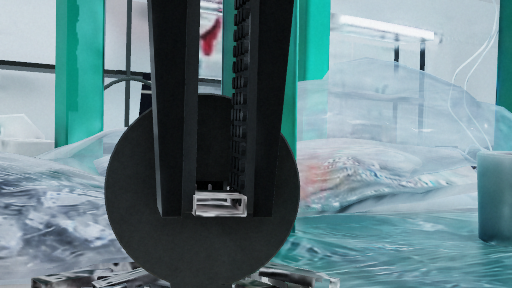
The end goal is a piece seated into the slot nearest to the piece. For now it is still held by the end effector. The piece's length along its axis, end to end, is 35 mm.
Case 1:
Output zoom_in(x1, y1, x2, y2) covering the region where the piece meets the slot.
zoom_in(140, 140, 240, 240)
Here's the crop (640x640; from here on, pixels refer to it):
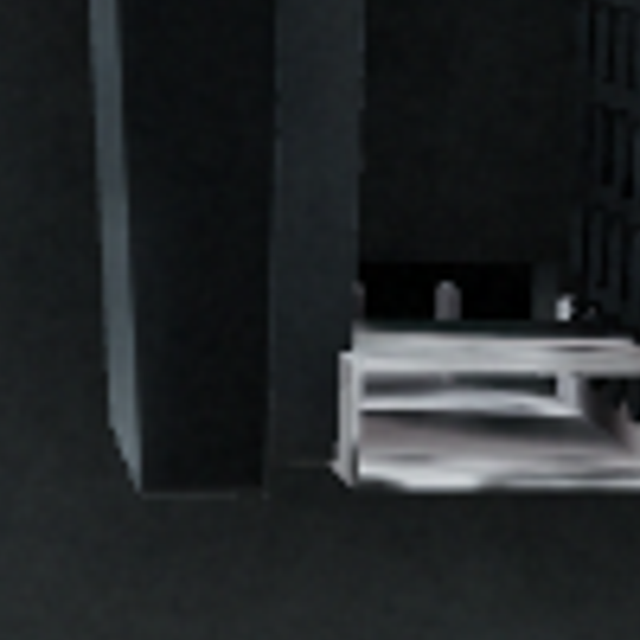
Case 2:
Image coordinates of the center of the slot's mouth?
[407, 326]
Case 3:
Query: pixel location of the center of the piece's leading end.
[396, 331]
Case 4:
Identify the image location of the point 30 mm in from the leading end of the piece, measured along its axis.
[497, 412]
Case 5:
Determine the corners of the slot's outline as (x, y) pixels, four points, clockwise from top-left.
[257, 258], [559, 264], [555, 393], [254, 388]
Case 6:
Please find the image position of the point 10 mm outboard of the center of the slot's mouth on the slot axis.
[412, 346]
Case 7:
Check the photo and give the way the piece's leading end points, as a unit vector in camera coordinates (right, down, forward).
[-0.20, -0.03, 0.98]
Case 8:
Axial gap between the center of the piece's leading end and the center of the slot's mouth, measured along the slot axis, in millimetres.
Unclear from nearly end-on: probably 0 to 7 mm. A side view would help.
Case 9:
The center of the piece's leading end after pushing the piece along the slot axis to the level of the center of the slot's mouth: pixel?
[395, 326]
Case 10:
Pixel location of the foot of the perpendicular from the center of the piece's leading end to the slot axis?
[408, 330]
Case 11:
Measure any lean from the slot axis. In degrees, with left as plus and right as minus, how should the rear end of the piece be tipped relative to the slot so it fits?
+6.0°
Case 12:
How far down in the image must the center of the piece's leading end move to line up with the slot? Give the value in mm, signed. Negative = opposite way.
0
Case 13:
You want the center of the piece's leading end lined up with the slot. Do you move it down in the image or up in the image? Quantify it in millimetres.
0 mm
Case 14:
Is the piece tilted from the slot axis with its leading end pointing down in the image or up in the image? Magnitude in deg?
up, 0.9 degrees
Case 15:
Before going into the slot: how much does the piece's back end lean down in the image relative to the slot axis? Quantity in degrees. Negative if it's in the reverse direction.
0.9
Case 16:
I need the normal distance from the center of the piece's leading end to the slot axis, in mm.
1 mm
